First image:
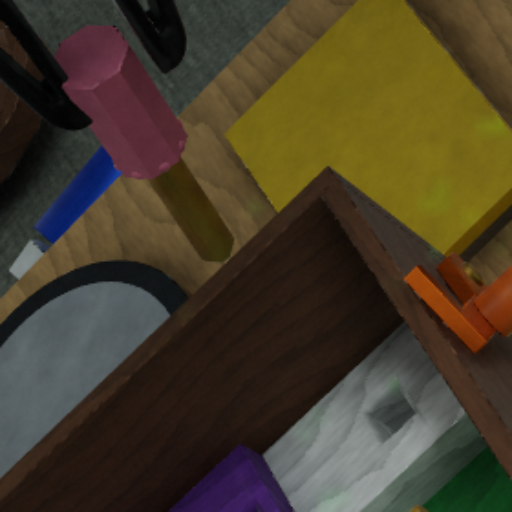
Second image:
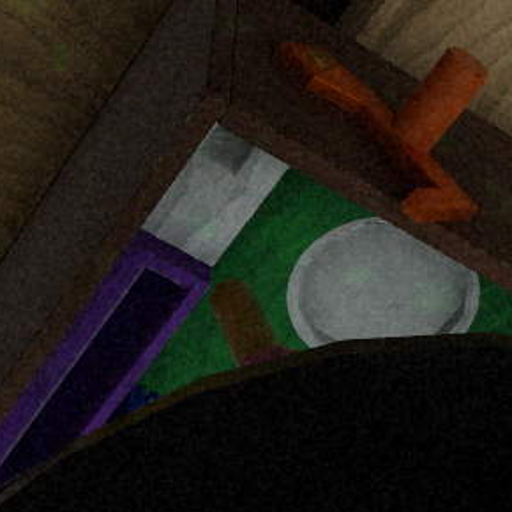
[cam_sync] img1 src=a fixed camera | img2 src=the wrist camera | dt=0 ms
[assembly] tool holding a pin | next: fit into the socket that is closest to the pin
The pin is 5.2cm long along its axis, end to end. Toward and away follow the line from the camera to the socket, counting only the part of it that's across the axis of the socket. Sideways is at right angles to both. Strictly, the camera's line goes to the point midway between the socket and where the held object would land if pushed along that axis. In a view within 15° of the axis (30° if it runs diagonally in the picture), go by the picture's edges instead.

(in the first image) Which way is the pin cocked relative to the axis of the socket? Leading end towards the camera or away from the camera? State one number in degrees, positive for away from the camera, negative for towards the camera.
10
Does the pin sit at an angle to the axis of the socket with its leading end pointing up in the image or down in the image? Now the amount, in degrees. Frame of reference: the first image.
13° down
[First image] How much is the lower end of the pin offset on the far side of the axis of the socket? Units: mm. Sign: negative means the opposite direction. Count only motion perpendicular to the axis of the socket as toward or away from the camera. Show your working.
The first image: leading end at [221, 254], socket at [388, 411]
The second image: leading end at [227, 289], socket at [226, 146]
Let g be the gap along the axis, d the offset away from the first image's camera, and s the offset downward in the first image
s ≈ -5.8 mm
In the first image it looks 35.3 mm out along the axis: 0.68 g + 0.74 d + 0.01 s = 35.3
In the second image it looks 1.7 mm across the axis (right is positive): -0.98 d - 0.2 s = 1.7
Solving: g = 52.6 mm, d = -0.6 mm
So: -0.6
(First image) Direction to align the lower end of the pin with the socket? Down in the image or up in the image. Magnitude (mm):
5.8 mm down
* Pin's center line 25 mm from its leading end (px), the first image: [161, 164]
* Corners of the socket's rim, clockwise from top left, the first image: [361, 412], [396, 380], [416, 410], [381, 443]
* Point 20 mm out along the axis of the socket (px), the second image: [221, 204]
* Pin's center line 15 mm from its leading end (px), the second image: [249, 335]
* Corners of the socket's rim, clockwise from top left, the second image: [218, 119], [257, 141], [233, 174], [195, 152]
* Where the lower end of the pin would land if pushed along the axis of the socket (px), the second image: [237, 120]
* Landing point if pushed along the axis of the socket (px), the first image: [409, 384]
